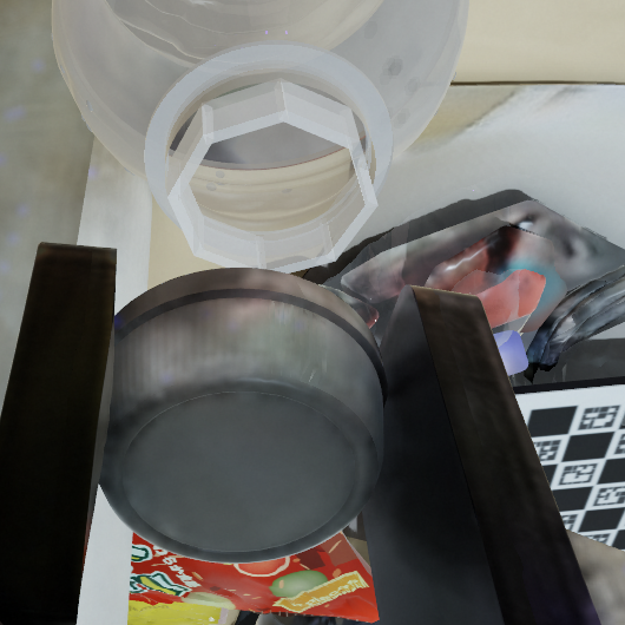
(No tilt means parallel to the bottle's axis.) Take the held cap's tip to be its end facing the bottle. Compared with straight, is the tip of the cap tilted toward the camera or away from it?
The tip is tilted 4.2° away from the camera.
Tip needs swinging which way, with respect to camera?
Toward the camera.
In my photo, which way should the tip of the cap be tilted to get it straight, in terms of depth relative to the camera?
Toward the camera
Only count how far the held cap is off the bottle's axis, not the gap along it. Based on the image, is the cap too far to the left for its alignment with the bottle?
Yes
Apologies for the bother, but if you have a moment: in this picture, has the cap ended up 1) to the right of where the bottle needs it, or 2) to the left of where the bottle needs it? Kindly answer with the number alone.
2
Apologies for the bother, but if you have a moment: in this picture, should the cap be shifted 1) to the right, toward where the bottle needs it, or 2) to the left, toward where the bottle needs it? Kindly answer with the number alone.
1
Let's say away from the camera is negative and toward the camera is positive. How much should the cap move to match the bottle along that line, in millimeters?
+4.0 mm
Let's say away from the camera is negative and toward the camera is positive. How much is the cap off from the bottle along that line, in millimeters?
-4.0 mm
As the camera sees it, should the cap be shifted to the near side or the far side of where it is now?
the near side
